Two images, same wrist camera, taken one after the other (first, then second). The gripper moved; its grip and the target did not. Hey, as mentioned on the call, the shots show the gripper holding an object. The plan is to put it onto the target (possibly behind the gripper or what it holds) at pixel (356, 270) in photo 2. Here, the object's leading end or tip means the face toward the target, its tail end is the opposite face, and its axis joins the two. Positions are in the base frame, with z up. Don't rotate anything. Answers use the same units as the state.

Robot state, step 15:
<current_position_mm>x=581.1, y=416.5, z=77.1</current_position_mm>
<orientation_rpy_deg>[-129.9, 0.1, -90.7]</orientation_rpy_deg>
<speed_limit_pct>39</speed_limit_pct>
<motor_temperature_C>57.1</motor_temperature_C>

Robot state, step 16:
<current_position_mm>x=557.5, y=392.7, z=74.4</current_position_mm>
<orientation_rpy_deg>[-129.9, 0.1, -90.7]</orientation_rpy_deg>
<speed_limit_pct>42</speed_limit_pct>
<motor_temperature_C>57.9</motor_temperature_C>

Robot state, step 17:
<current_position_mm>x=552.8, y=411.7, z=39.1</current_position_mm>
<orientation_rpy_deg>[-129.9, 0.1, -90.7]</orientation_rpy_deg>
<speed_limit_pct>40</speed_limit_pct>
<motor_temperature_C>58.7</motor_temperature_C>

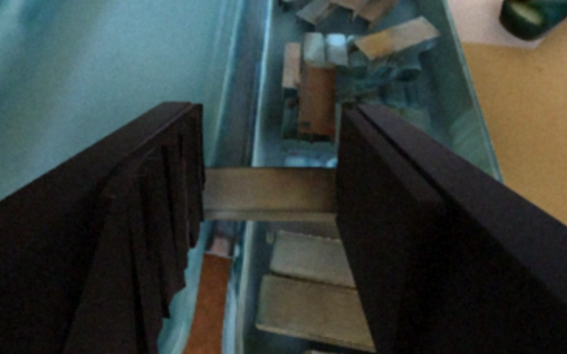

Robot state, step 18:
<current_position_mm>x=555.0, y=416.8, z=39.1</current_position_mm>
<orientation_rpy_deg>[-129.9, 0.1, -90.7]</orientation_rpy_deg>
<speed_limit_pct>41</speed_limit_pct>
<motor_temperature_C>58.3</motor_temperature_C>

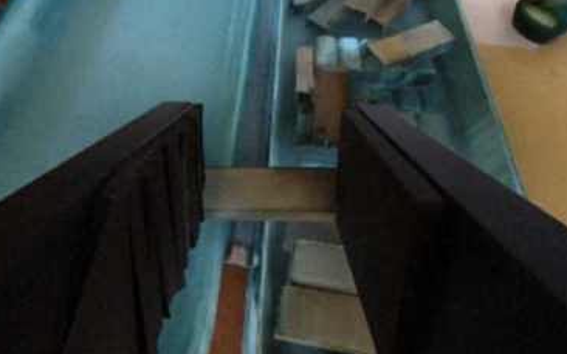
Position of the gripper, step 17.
x=552.8, y=411.7, z=39.1
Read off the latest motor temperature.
58.3 C
